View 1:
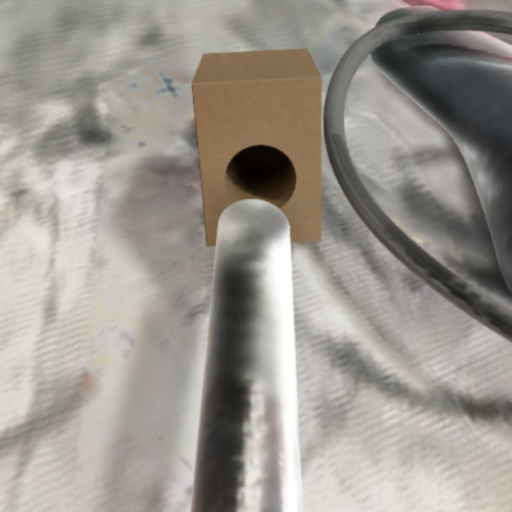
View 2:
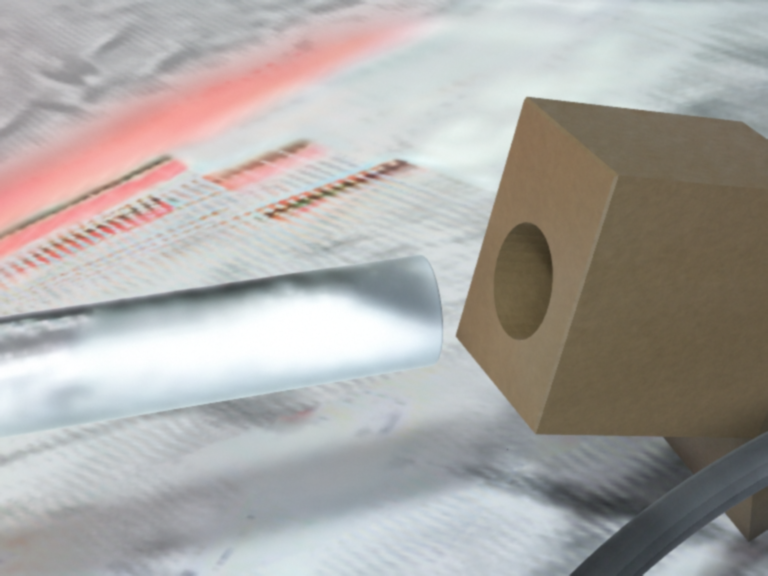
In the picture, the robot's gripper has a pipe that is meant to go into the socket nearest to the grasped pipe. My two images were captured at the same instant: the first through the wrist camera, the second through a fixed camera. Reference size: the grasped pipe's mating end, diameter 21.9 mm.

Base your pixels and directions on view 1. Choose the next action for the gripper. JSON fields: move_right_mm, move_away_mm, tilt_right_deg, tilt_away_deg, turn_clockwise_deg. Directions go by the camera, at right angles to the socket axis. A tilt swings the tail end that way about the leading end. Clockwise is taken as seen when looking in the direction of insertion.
{"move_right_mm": 2.4, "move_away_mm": -8.6, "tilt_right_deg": 2, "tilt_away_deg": -14, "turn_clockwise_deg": 0}
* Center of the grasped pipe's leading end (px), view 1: (253, 226)
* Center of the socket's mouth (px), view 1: (260, 180)
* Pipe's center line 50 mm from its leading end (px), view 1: (250, 355)
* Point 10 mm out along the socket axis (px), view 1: (260, 191)
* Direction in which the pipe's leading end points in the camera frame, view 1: [0.01, -0.66, 0.76]
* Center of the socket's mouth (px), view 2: (522, 281)
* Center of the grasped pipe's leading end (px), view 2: (430, 309)
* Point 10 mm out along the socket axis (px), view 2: (477, 278)
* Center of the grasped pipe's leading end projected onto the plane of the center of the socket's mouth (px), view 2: (505, 313)
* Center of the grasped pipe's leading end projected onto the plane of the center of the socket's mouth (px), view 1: (253, 205)

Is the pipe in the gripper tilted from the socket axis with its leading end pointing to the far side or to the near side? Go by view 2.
Near side

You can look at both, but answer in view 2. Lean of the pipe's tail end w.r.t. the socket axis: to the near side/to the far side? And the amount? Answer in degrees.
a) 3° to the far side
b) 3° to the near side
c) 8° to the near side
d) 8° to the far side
d

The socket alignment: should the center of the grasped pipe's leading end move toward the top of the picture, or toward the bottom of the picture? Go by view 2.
Up

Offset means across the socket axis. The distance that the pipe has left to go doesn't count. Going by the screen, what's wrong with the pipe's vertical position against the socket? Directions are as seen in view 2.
It's low
